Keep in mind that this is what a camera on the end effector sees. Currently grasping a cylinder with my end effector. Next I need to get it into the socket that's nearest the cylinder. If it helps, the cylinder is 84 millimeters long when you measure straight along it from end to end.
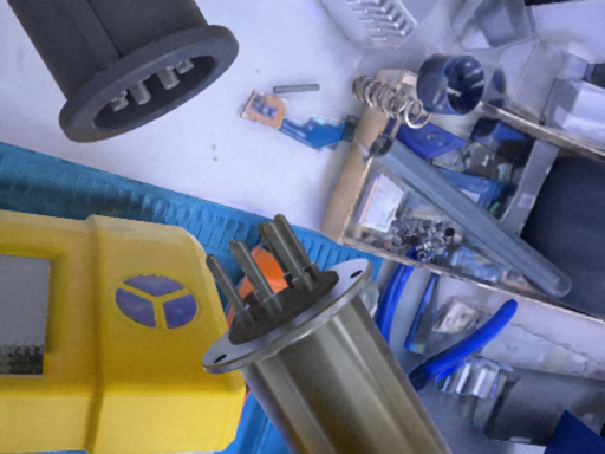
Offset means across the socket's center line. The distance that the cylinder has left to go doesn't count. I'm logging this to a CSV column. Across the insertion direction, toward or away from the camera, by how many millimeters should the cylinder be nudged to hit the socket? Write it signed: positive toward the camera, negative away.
-7.4
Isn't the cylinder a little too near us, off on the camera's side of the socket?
Yes
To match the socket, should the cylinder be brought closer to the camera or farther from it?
Farther
